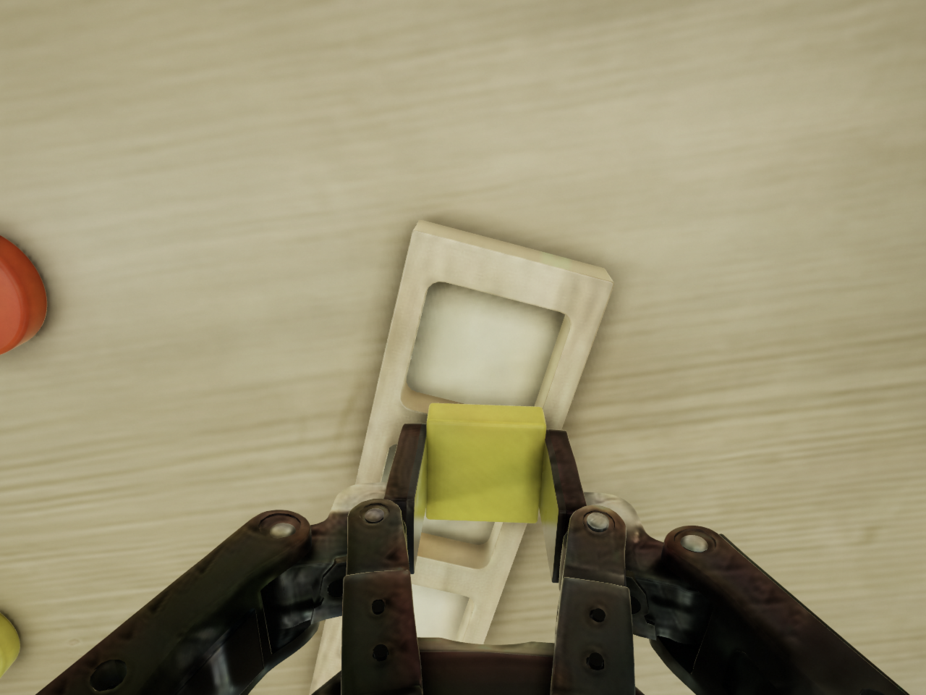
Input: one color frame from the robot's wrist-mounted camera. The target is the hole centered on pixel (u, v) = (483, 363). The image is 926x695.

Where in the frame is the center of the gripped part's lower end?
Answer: (483, 452)

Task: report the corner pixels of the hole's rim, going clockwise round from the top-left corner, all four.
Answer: (428, 278), (575, 316), (532, 439), (397, 406)

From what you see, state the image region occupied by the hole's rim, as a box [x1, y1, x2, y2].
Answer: [397, 278, 575, 439]

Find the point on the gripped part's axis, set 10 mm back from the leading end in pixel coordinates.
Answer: (484, 472)

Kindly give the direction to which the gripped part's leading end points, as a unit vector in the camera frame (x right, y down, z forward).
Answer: [0.02, -0.38, 0.92]

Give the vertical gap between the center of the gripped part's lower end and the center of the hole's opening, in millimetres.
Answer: 3.2

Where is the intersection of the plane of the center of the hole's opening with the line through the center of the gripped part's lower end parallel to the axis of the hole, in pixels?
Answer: (483, 447)

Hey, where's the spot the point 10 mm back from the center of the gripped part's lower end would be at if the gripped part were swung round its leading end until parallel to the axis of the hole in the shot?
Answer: (483, 472)

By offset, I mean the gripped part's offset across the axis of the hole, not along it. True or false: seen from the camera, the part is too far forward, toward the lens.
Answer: False

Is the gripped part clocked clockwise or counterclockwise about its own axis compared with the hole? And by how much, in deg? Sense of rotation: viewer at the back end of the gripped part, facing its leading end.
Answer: 13° counterclockwise

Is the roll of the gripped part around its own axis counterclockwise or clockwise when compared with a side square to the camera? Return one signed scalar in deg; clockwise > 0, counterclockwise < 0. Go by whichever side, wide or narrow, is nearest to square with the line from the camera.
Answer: 3

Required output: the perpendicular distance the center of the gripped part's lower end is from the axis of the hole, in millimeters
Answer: 26.7
